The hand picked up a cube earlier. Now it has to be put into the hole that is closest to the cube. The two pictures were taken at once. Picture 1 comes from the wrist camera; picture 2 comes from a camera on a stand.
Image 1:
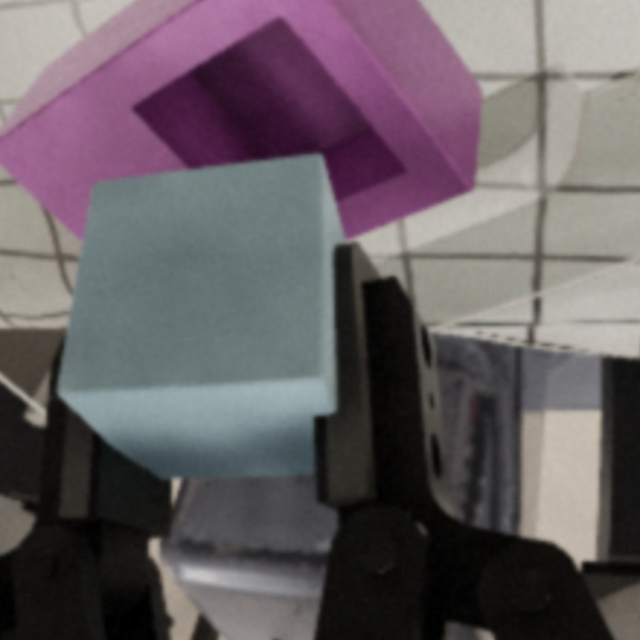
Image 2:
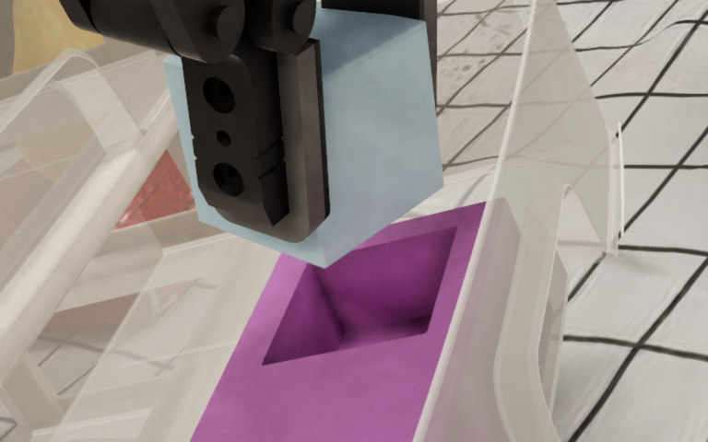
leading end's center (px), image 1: (233,233)
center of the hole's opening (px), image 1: (266,137)
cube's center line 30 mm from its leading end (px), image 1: (222,406)
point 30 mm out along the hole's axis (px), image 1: (219,257)
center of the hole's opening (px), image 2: (362,293)
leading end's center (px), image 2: (321,204)
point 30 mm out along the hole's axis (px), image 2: (301,175)
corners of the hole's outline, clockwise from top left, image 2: (308,260), (458,225), (426,333), (260,365)
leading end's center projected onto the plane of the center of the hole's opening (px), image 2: (367,295)
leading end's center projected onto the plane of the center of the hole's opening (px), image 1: (267,145)
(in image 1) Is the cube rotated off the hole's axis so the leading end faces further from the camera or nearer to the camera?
nearer
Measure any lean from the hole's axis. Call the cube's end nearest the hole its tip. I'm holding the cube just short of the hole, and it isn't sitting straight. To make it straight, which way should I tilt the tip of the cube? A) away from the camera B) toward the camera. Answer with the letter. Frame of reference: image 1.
A
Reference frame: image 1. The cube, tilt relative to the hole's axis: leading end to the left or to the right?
left
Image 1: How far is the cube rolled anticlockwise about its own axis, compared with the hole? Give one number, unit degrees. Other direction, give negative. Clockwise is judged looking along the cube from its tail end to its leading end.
-28
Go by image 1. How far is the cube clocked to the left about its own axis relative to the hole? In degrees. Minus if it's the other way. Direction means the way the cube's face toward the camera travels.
-28
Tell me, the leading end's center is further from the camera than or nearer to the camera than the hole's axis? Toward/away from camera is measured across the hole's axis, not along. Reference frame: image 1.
further
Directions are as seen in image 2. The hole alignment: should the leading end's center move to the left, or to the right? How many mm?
left, 0.8 mm
